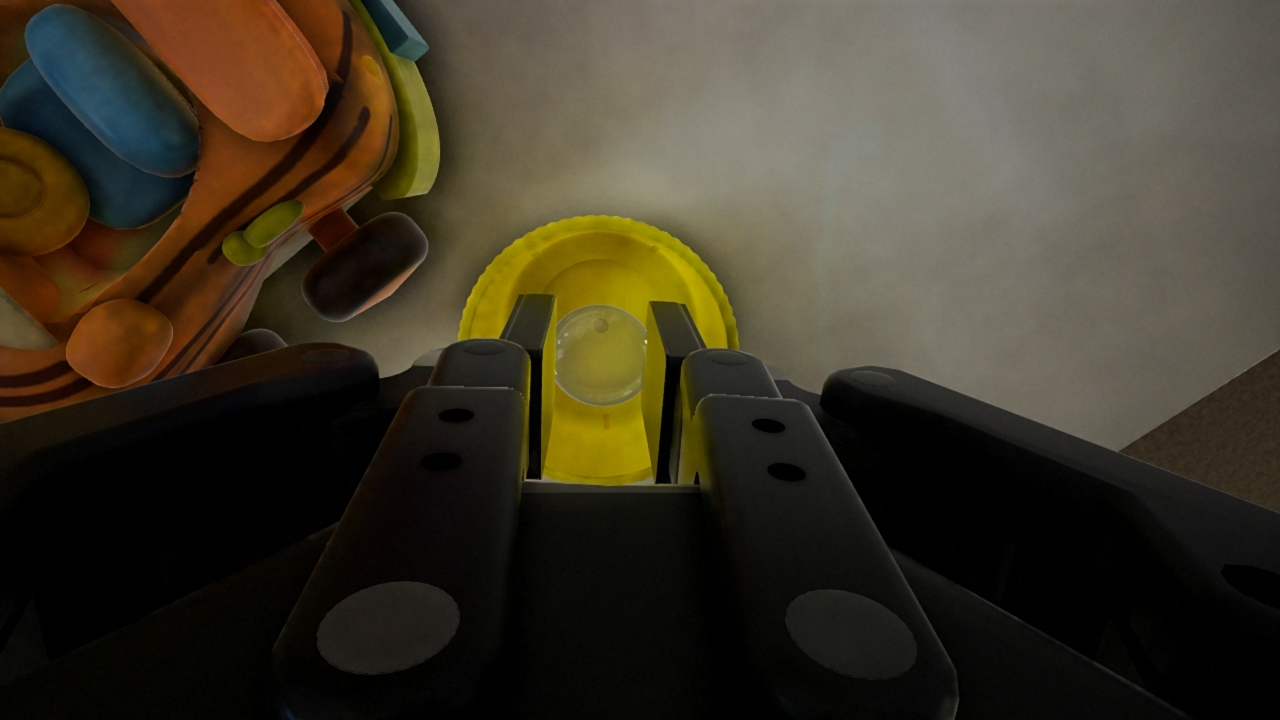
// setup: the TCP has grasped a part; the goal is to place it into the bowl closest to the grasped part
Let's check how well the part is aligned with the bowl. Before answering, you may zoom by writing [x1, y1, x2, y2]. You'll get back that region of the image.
[200, 130, 760, 690]
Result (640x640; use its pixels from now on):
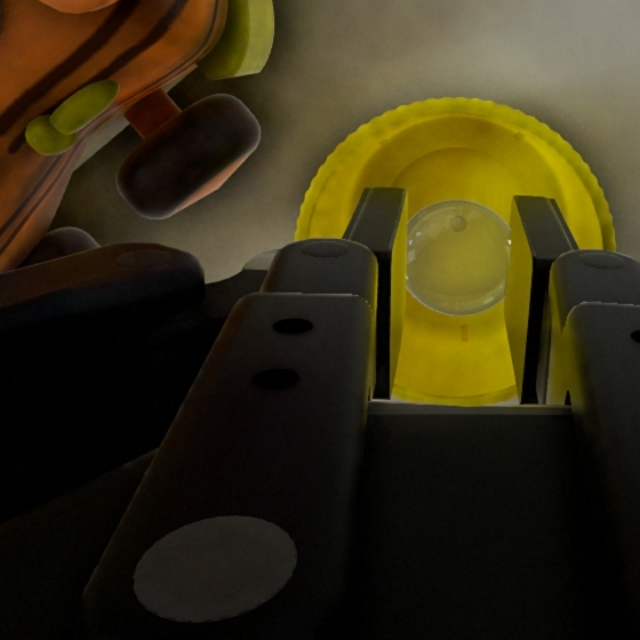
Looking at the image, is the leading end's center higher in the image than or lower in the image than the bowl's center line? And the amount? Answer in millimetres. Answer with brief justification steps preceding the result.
Leading end at (458, 253), bowl at (456, 262)
Gap along the axis ≈ 4.4 mm
Pushed straight in, it lands at (458, 247)
Its miss has a component of 15.4 px up in the image
Scale that way ≈ 5.32 px/mm
Offset = 15.4 / 5.32 = 2.9 mm
Answer: Higher, 2.9 mm
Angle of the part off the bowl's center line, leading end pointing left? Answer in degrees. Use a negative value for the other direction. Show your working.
Leading end at (458, 253)
10 mm back along its center line: (458, 277)
If it were straight, that would be at (457, 268)
The difference has a component of 0.4 px right
At about 6.1 px/mm, that's 0.4 / 6.1 = 0.1 mm
Its back end leans asin(0.1 / 10) = 1° that way, so its leading end points left
Answer: 1
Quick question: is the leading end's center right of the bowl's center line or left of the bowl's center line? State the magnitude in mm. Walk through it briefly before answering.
Leading end at (458, 253), bowl at (456, 262)
Gap along the axis ≈ 4.4 mm
Pushed straight in, it lands at (458, 247)
Its miss has a component of 2.2 px right
Scale that way ≈ 5.51 px/mm
Offset = 2.2 / 5.51 = 0.4 mm
Answer: Right, 0.4 mm
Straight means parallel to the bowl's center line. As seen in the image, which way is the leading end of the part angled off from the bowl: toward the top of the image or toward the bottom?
top
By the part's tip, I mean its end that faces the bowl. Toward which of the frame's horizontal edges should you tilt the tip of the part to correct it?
Toward the bottom edge
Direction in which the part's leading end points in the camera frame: [-0.05, -0.42, 0.91]
